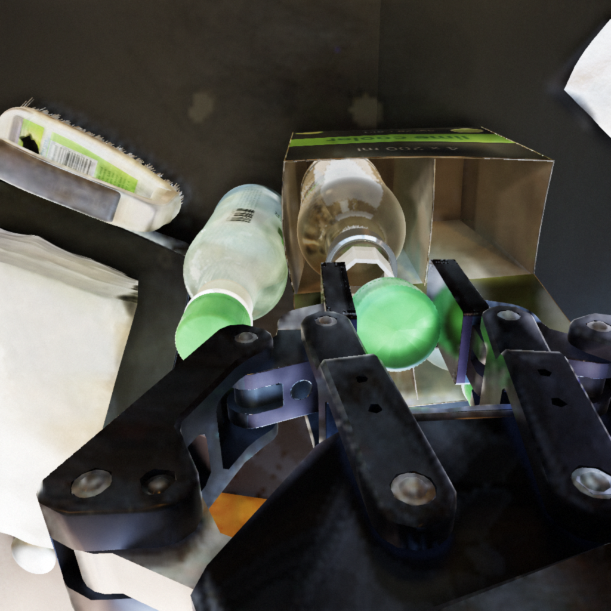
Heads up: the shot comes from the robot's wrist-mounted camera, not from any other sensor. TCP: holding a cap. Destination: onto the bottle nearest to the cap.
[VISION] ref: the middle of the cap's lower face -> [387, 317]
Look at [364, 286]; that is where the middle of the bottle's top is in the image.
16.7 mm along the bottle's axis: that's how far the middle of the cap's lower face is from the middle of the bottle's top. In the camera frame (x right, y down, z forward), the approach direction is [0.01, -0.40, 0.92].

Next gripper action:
Swing the cap's rear end 5° to the left and 12° away from the viewer, pivoting on its leading end. Move the cap 4.4 mm to the left and 5.3 mm toward the viewer. Then guide it straight on.
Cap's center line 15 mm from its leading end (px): [396, 328]
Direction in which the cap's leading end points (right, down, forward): [-0.02, -0.19, 0.98]
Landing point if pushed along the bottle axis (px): [381, 296]
